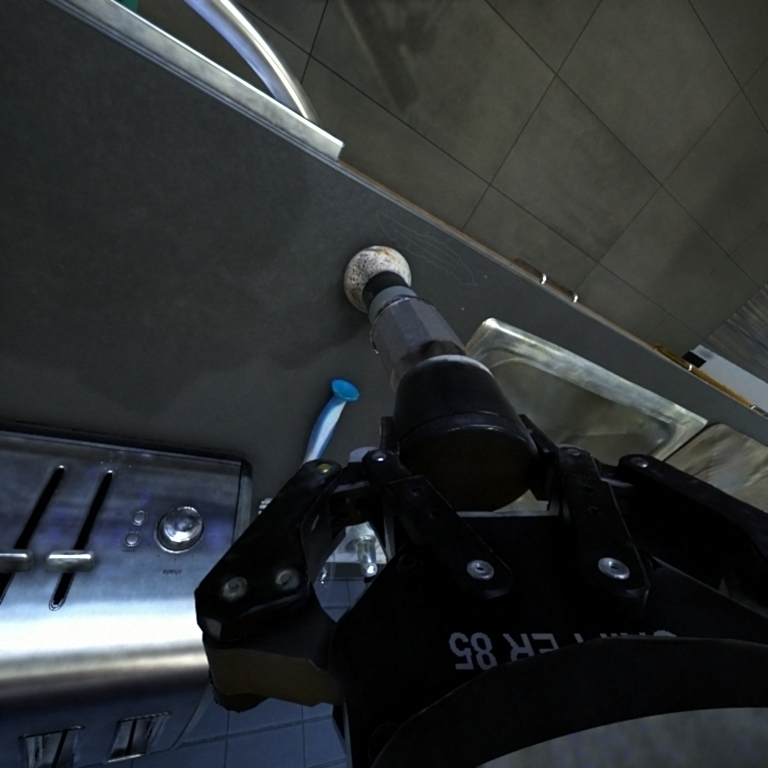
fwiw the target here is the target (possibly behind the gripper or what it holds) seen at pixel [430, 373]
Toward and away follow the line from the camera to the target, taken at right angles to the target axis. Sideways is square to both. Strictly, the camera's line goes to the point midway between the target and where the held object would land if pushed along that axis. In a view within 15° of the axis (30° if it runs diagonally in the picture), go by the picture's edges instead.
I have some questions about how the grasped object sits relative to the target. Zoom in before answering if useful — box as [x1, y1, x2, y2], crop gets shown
[320, 260, 580, 520]
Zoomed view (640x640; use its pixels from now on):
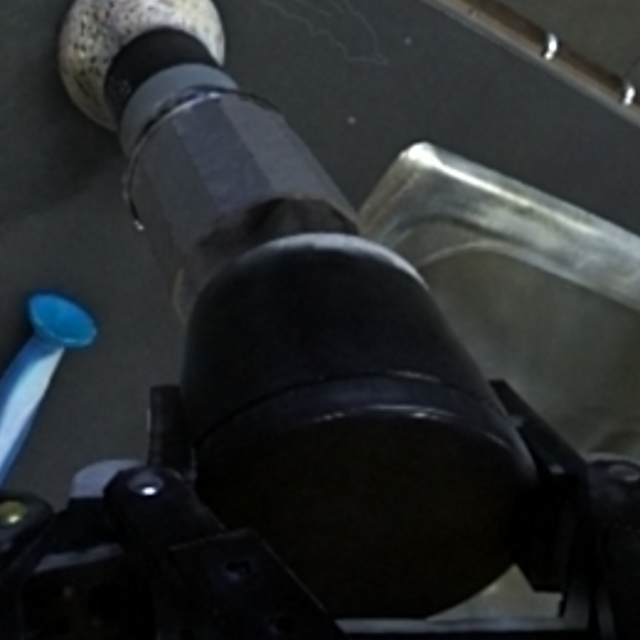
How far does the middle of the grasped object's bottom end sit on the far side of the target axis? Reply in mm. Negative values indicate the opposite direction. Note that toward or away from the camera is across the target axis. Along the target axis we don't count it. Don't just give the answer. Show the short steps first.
Leading end at [307, 331], target at [272, 280]
Gap along the axis ≈ 28.5 mm
Pushed straight on, it lands at [262, 253]
Its miss has a component of 28.5 px to the near side
Scale that way ≈ 3.19 px/mm
Offset = 28.5 / 3.19 = 8.9 mm
Final answer: -8.9
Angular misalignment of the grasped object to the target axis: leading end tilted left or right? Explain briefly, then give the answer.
Leading end at [307, 331]
50 mm back along its center line: [349, 533]
If it were straight, that would be at [417, 527]
The difference has a component of 61.7 px left
At about 6.21 px/mm, that's 61.7 / 6.21 = 9.9 mm
Its back end leans asin(9.9 / 50) = 11° that way, so its leading end points right
Final answer: Right
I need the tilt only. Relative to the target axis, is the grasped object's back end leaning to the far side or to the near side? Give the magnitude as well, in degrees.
6° to the near side
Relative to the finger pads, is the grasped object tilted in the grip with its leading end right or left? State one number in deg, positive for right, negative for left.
0
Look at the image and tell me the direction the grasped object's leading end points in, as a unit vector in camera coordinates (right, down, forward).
[0.00, -0.63, 0.78]
